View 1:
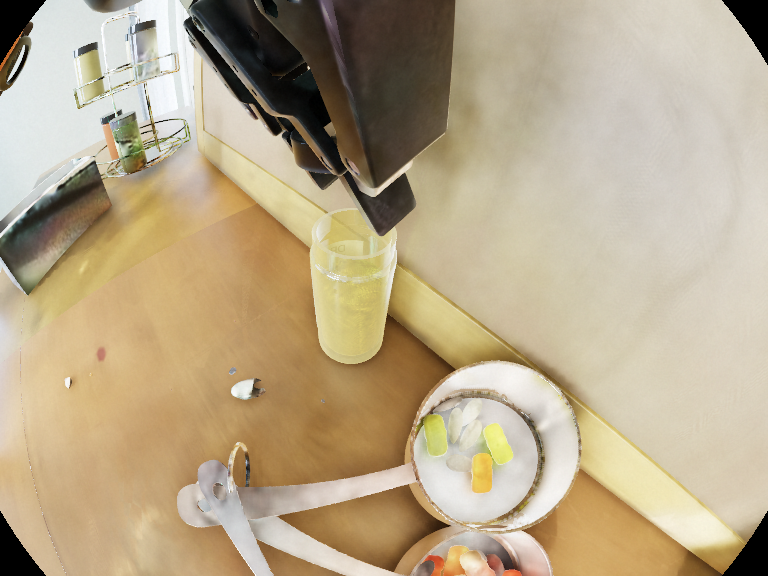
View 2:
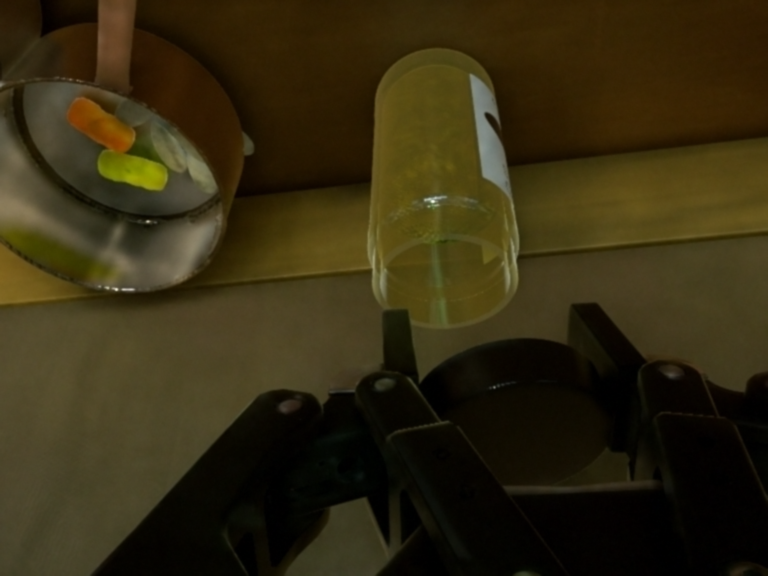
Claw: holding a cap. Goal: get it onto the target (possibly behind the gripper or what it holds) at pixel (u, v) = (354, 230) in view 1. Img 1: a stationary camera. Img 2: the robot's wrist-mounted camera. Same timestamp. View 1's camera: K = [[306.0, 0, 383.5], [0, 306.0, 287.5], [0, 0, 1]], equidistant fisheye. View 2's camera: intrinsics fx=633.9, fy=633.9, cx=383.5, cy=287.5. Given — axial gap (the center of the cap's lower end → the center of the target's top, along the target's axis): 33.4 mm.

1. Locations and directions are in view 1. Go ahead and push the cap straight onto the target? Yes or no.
No. Swing the cap's back end 8° to the right, pivoting on its leading end. Move the cap 4.7 mm to the right and 12.1 mm nearer to the camera. Then push it straight on.
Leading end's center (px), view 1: (347, 151)
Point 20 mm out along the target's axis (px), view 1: (356, 192)
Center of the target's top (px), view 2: (444, 285)
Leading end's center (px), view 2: (504, 401)
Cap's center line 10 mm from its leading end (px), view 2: (513, 437)
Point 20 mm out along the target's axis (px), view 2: (448, 347)
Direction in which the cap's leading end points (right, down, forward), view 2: [-0.06, -0.68, 0.73]
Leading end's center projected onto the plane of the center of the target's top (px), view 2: (491, 292)
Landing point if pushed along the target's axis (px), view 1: (344, 215)
